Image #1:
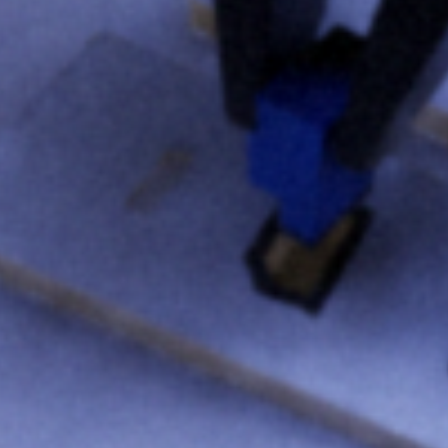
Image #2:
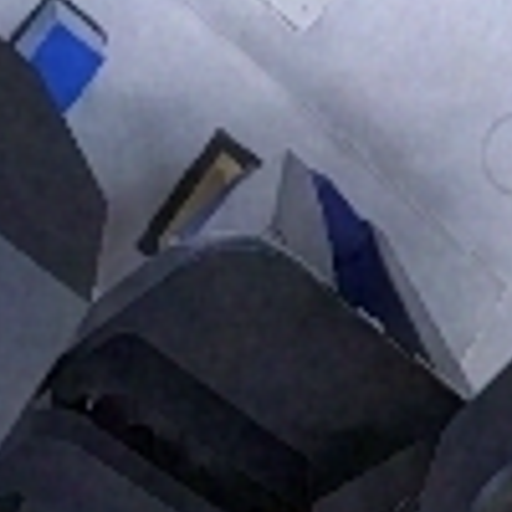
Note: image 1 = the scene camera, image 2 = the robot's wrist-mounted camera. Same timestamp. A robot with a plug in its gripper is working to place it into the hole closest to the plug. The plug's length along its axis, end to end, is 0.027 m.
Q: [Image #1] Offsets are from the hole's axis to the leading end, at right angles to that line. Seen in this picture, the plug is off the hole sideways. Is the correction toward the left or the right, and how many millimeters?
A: Toward the left, 1.6 mm

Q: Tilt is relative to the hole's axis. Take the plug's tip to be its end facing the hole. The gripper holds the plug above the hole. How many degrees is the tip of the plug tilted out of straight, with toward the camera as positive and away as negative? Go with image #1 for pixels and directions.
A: +10°

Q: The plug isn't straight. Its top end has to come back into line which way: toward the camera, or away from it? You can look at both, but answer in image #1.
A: toward

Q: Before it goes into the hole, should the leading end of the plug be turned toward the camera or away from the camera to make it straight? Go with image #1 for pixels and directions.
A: away
